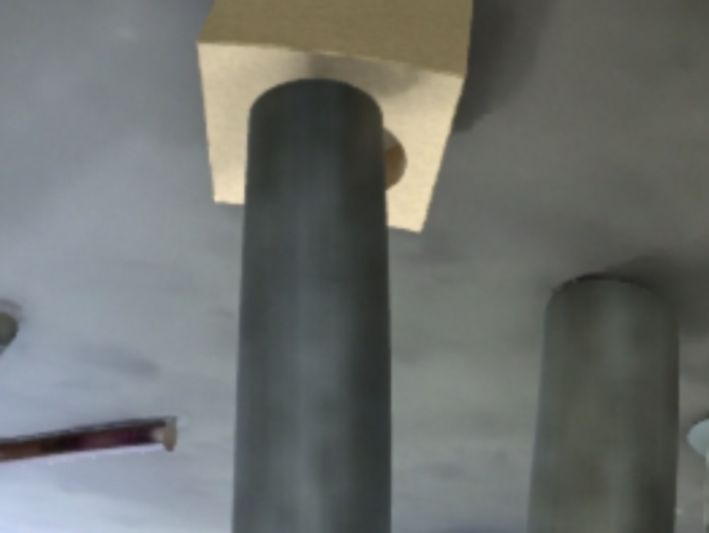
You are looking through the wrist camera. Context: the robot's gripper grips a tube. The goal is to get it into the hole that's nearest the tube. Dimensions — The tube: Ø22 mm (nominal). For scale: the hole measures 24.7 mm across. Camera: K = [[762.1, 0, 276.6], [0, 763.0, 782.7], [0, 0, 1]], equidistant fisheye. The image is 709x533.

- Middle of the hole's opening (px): (342, 156)
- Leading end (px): (315, 118)
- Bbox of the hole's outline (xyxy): [278, 112, 406, 196]
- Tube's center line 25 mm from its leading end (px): (315, 231)
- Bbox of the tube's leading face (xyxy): [248, 76, 383, 156]
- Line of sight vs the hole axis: 45°
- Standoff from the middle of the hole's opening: 11.4 mm
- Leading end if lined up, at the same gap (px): (334, 195)
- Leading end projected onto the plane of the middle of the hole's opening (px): (326, 80)
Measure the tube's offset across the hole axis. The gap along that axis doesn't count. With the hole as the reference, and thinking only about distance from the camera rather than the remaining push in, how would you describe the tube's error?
Closer to the camera than the target
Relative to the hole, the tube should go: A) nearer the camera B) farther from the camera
B
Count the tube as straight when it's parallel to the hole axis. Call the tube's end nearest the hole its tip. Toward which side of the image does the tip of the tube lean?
Left
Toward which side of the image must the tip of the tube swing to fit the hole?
Right
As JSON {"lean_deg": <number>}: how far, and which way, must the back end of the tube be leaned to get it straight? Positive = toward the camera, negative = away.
{"lean_deg": 5}
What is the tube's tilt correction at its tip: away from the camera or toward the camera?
The tip needs 5° away from the camera.
